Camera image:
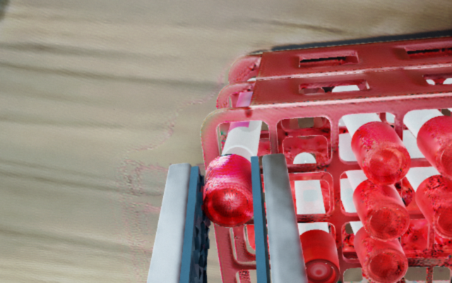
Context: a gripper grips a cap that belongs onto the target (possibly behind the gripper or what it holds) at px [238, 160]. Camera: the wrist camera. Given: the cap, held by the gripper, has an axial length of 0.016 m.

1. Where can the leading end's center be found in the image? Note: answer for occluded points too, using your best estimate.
[230, 175]
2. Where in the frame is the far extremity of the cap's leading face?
[225, 197]
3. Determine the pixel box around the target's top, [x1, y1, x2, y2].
[220, 144, 255, 176]
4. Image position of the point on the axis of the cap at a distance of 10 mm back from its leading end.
[230, 193]
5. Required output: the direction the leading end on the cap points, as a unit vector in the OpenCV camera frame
[0.03, -0.43, 0.90]
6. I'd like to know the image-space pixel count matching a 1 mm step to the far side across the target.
2.8
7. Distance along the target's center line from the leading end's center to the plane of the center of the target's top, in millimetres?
18 mm
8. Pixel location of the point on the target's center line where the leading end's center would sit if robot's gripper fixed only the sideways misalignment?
[231, 188]
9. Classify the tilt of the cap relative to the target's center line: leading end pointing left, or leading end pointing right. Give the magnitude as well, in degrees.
left, 6°
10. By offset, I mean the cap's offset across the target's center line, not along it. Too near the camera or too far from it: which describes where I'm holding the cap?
Too near the camera.
